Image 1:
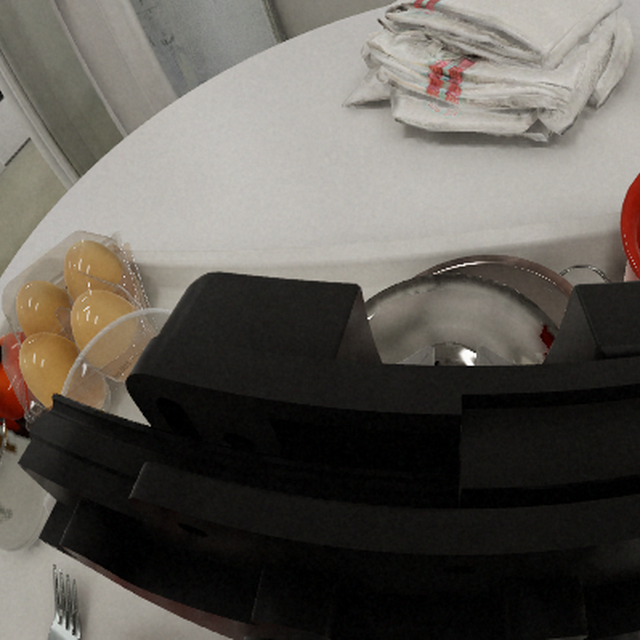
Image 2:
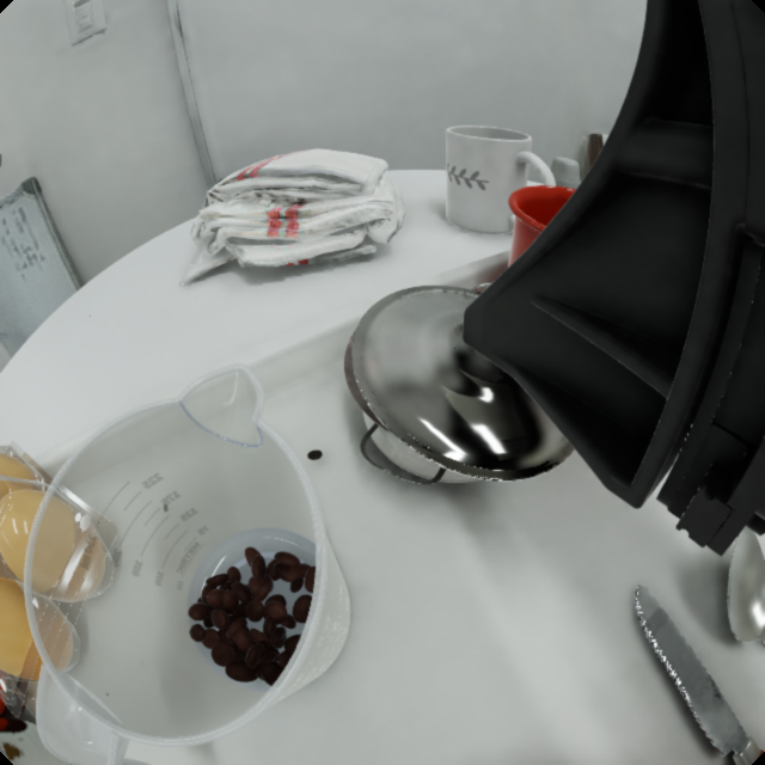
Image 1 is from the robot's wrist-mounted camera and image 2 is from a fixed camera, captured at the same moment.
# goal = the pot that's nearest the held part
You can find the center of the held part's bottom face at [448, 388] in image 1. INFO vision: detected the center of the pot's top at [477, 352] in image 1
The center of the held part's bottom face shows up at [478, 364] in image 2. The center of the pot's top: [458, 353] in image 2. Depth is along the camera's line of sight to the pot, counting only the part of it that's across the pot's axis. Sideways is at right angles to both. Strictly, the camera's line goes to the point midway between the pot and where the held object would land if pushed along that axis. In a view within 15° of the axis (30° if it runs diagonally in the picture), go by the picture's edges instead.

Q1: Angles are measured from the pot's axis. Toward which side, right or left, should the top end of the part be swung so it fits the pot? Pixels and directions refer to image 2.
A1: left

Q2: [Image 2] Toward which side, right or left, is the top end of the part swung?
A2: right

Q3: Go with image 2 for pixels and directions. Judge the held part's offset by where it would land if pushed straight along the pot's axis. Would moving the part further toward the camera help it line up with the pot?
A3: No

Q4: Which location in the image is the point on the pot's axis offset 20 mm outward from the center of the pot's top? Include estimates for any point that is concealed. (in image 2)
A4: [461, 317]

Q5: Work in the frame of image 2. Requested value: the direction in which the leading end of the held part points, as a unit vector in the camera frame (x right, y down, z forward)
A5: [-0.17, 0.63, 0.76]

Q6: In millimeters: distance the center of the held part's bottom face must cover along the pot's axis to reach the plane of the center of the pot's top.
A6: 15 mm

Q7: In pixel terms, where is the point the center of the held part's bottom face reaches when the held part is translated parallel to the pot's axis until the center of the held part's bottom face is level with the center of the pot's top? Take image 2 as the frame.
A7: [473, 391]

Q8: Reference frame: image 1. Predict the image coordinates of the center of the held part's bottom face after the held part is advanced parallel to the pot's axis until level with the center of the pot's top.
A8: [456, 401]

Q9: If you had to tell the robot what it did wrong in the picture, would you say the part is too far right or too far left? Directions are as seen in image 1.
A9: I'd say it's too far left.

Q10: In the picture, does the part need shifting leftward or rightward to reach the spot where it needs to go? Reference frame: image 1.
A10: It needs shifting rightward.
